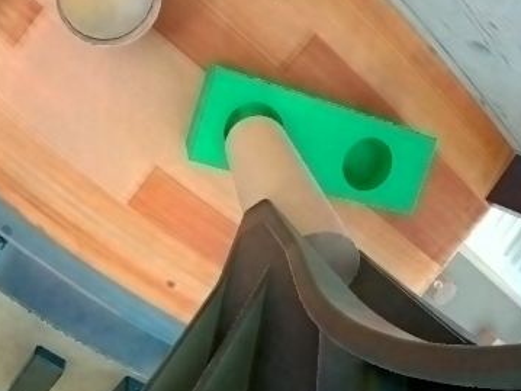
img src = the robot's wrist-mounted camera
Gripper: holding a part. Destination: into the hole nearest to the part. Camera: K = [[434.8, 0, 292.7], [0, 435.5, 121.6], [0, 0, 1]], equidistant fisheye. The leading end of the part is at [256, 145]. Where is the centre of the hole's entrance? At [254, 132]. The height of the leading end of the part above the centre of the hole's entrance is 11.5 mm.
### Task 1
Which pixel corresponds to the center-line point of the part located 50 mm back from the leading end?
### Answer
[281, 201]
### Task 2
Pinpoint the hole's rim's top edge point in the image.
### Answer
[253, 102]
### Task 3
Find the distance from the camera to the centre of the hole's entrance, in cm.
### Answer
21.4 cm
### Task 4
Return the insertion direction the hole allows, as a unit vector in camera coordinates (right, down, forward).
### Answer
[-0.28, -0.17, 0.94]
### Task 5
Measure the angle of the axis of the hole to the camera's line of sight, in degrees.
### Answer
16°
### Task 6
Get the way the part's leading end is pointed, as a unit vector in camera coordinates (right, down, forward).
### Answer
[-0.26, -0.37, 0.89]
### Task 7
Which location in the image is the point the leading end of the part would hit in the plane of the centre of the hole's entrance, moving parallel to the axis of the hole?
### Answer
[251, 140]
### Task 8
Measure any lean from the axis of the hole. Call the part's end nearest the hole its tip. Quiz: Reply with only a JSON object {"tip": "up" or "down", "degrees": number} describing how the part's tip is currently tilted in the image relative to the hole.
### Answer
{"tip": "up", "degrees": 12}
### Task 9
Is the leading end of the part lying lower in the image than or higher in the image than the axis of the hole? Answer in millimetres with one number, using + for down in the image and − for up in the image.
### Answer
4
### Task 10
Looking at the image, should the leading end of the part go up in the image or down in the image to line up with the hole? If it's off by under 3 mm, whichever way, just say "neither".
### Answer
up
